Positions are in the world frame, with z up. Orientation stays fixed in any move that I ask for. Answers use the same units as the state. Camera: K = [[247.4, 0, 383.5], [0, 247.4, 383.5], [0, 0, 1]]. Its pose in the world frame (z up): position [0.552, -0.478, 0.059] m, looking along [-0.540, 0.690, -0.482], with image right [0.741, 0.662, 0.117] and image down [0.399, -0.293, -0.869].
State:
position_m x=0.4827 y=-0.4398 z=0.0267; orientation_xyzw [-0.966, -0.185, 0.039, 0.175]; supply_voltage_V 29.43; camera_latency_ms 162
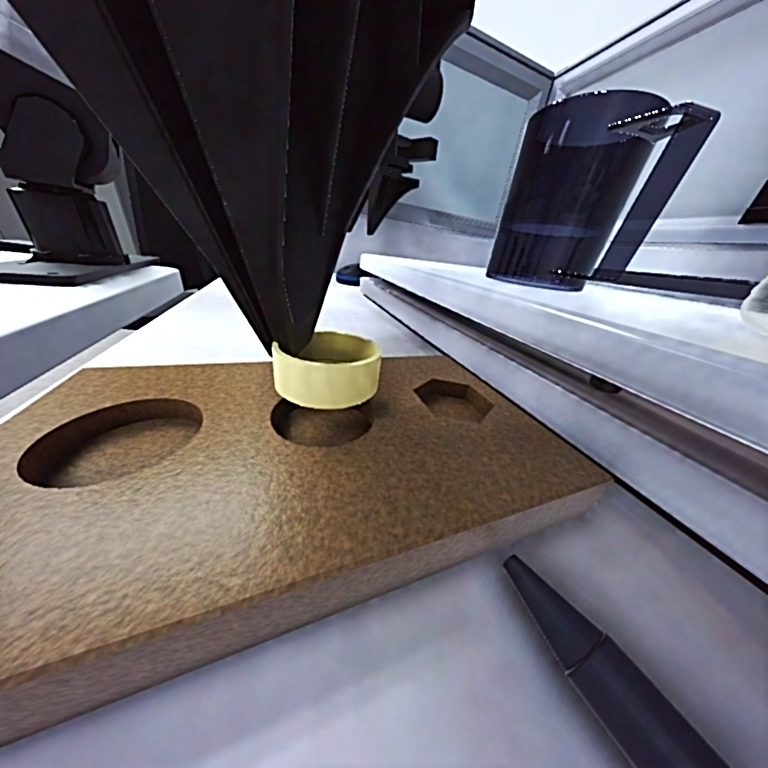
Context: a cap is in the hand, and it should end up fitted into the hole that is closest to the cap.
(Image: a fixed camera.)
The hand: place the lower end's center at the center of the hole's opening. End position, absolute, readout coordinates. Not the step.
x=0.4836 y=-0.4418 z=0.0175
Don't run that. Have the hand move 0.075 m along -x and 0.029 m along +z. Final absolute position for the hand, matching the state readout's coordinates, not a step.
x=0.4077 y=-0.4398 z=0.0557
